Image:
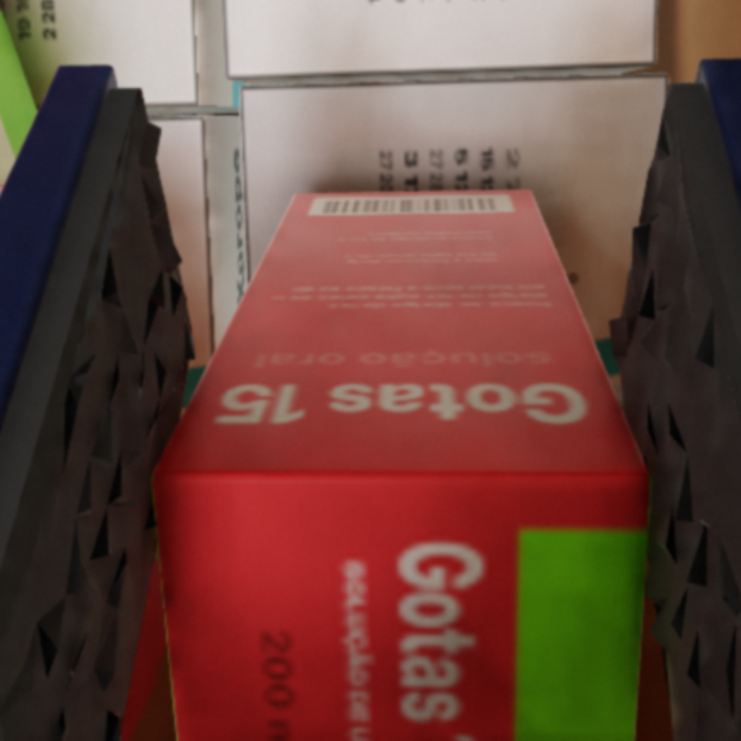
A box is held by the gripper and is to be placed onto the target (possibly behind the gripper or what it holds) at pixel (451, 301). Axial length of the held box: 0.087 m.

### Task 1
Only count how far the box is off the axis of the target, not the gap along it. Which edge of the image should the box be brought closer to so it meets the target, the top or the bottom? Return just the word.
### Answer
top
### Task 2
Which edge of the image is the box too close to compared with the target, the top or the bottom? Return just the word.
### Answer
bottom
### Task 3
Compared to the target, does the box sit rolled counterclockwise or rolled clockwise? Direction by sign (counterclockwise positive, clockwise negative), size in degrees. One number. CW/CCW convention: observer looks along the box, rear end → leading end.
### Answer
0
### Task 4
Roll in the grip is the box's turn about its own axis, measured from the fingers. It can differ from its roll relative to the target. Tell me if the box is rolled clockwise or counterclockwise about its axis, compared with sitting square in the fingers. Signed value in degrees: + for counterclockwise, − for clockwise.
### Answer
1
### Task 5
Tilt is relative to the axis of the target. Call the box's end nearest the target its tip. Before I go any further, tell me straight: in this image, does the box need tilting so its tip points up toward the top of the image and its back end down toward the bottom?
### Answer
No
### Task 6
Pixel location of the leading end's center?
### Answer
x=413, y=324
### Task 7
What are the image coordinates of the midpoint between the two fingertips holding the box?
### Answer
x=401, y=222
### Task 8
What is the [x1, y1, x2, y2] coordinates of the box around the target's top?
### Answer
[236, 70, 670, 510]
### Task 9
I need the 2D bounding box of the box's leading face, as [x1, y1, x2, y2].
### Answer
[293, 188, 532, 447]
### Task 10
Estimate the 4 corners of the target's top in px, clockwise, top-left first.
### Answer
x=236, y=84, x=670, y=70, x=658, y=510, x=254, y=509
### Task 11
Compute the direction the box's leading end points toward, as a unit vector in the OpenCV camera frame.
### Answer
[0.08, -0.33, 0.94]
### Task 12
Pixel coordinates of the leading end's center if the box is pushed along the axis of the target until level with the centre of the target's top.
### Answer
x=413, y=318
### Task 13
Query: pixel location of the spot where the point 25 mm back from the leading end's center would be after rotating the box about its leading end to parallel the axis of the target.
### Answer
x=411, y=360
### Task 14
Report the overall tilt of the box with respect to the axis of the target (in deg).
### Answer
9
